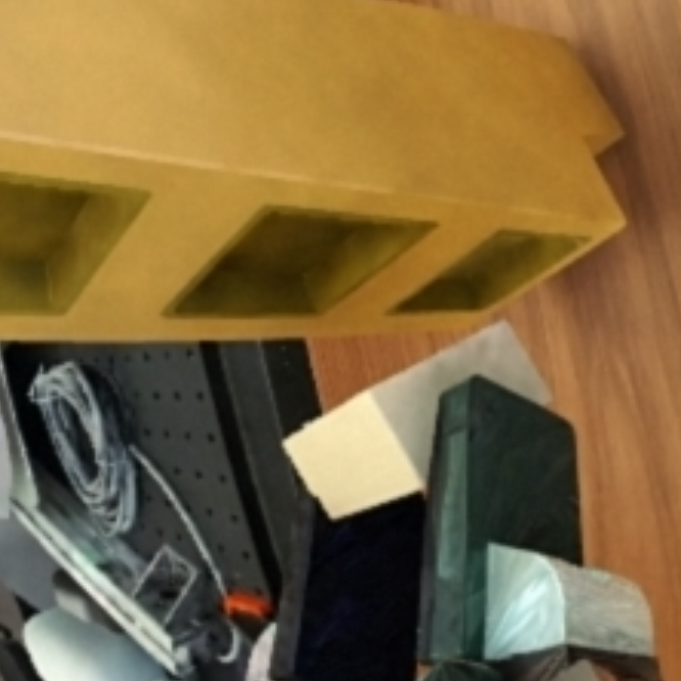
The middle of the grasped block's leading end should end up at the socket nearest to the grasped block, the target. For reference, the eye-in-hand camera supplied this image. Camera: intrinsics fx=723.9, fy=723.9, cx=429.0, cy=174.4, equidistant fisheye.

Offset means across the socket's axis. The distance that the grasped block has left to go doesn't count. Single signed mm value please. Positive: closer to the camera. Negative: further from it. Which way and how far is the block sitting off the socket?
3
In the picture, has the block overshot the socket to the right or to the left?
It has overshot to the right.
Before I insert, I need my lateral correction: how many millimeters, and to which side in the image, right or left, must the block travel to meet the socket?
8 mm, left
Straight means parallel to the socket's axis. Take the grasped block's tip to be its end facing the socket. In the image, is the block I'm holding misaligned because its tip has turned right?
No
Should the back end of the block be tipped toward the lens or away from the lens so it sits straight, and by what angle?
Toward the lens, 9°
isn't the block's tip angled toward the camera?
yes
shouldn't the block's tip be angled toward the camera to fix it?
no
